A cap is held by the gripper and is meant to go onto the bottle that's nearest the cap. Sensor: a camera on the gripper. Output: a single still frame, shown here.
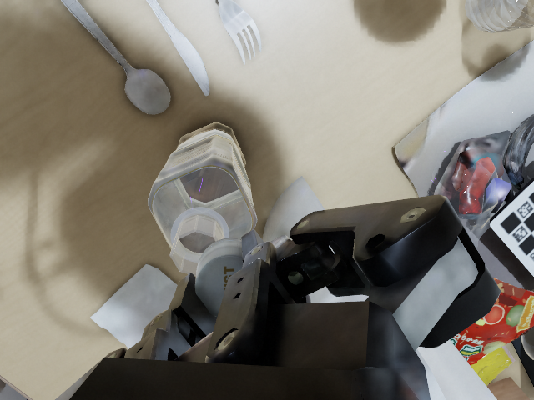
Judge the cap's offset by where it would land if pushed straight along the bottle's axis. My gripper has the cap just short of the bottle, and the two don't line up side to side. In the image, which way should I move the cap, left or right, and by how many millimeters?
Left, 15.9 mm
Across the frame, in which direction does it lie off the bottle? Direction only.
right
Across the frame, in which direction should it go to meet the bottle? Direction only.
left
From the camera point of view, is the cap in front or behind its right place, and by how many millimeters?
Behind, 4.7 mm
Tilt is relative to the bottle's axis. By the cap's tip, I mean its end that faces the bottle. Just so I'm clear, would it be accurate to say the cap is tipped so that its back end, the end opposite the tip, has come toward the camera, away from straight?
Yes
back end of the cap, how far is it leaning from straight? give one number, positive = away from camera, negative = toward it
-11°
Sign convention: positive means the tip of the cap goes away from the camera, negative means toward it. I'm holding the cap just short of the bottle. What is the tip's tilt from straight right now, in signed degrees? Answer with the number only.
11
